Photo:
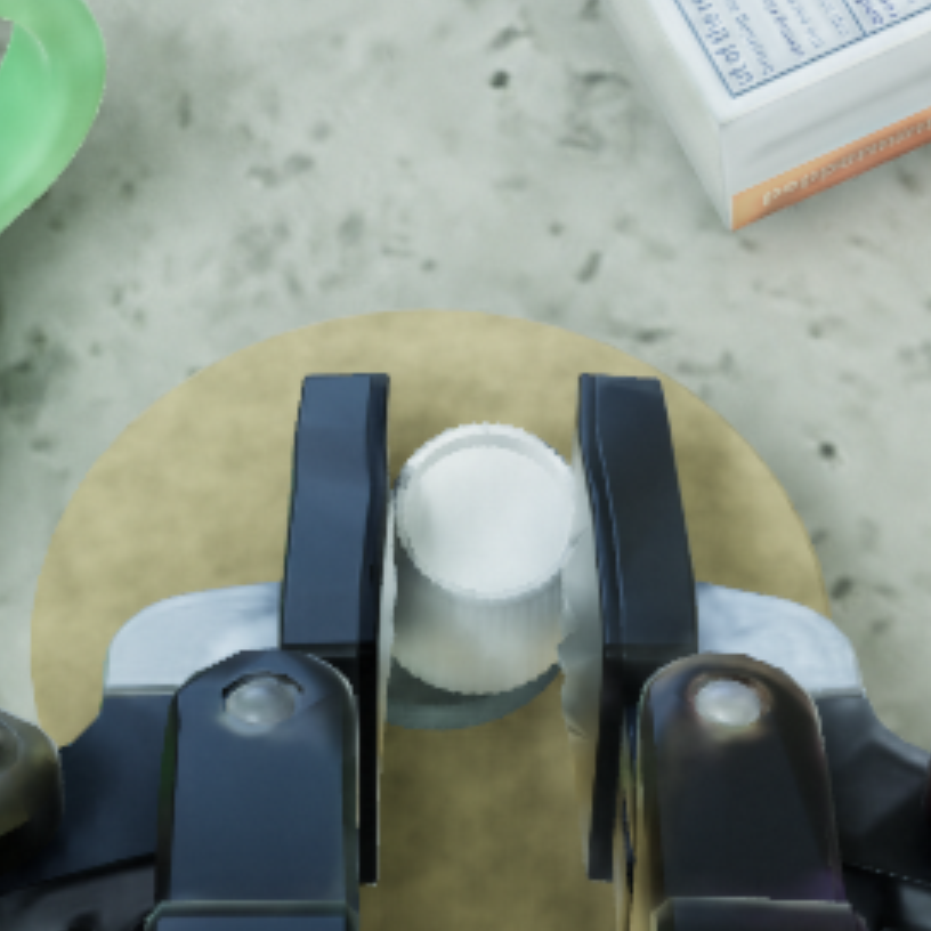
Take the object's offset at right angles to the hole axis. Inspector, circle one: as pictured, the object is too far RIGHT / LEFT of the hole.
Right
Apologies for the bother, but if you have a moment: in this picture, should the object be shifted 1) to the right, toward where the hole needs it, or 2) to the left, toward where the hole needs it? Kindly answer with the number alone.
2
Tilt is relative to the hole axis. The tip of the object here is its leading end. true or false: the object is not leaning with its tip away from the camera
false
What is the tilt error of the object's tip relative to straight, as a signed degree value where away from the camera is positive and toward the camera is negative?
+14°
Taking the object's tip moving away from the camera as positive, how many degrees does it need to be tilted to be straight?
-14°
